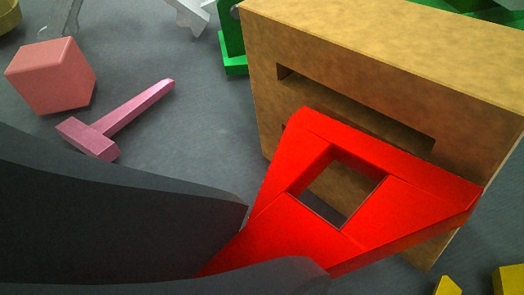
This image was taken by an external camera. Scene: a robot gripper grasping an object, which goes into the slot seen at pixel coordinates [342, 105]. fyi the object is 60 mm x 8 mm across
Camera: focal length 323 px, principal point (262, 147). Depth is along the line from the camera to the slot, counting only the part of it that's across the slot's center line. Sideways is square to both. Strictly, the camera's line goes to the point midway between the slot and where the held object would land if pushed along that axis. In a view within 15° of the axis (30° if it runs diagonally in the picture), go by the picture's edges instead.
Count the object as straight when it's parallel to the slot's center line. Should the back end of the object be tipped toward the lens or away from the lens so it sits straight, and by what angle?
Toward the lens, 6°
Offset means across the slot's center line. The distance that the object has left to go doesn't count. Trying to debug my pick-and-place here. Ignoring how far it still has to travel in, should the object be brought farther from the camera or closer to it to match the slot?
Farther
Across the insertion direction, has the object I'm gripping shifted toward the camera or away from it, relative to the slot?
It has shifted toward the camera.
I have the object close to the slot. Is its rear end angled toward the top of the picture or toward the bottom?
Bottom
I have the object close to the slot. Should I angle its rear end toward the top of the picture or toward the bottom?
Top
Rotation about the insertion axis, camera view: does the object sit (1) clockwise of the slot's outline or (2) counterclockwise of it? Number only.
2
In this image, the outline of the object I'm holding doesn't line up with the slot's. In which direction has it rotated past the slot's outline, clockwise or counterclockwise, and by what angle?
Counterclockwise, 6°.
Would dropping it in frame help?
No
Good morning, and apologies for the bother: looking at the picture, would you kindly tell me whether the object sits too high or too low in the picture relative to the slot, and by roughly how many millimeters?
Too low, by 17 mm
